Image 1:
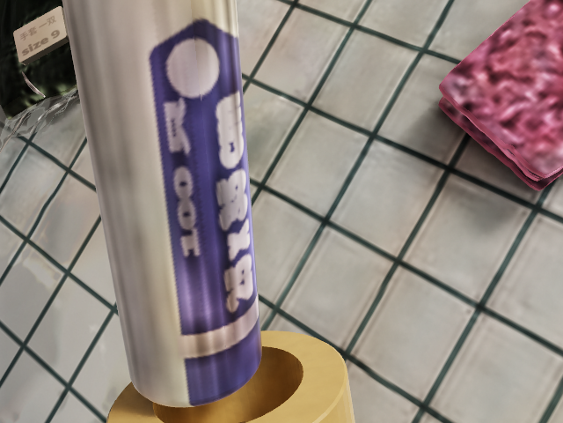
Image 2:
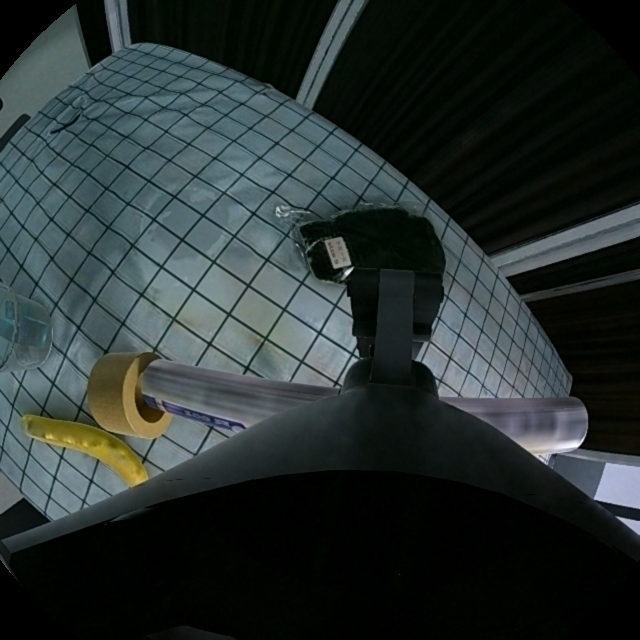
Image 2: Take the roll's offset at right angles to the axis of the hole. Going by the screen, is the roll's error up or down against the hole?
The error is up on the screen.
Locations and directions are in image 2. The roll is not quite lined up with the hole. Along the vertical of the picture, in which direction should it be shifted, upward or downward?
Downward
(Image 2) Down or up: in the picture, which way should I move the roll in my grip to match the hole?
down
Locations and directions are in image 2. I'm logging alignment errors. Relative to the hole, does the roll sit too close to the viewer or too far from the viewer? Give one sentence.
It sits too far from the viewer.
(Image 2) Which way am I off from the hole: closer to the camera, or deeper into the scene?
Deeper into the scene.
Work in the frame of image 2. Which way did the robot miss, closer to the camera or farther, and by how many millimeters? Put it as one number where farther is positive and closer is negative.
+0.6 mm
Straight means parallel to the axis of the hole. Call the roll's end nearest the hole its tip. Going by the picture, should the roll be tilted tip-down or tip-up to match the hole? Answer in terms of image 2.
tip-down
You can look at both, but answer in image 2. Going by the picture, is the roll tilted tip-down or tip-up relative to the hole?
tip-up
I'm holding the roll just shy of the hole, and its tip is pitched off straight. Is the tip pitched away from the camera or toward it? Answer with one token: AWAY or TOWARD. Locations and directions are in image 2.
AWAY
